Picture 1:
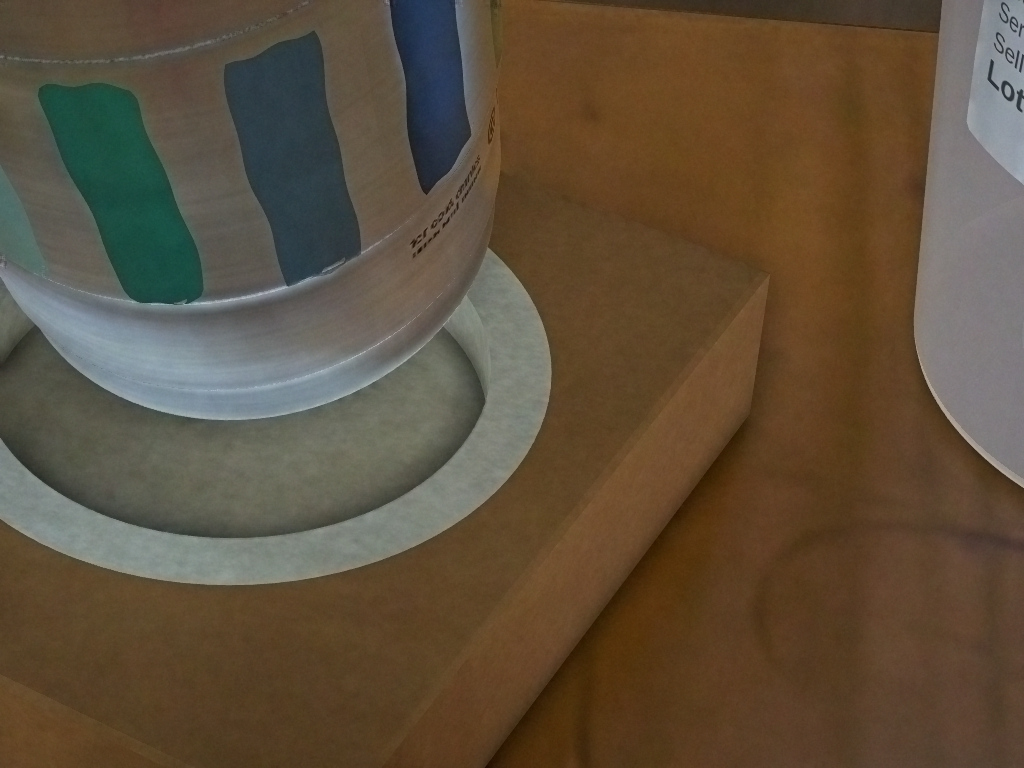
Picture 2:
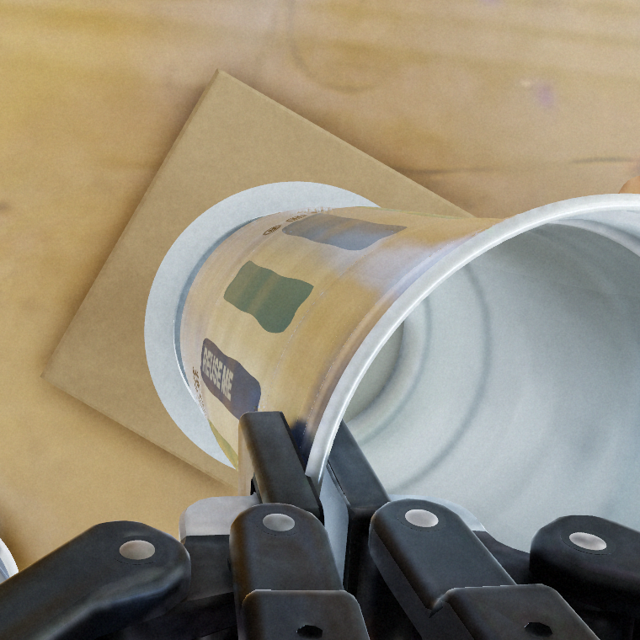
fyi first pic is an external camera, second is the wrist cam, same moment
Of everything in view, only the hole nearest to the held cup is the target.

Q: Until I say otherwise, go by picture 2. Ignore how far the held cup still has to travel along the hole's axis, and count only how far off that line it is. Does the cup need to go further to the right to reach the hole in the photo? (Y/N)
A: Y

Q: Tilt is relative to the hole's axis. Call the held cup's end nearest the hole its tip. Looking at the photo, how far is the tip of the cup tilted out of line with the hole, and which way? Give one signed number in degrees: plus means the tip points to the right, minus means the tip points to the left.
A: -15.4°

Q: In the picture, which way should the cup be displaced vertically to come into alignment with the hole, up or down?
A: Down

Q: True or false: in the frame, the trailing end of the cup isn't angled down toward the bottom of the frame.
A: False
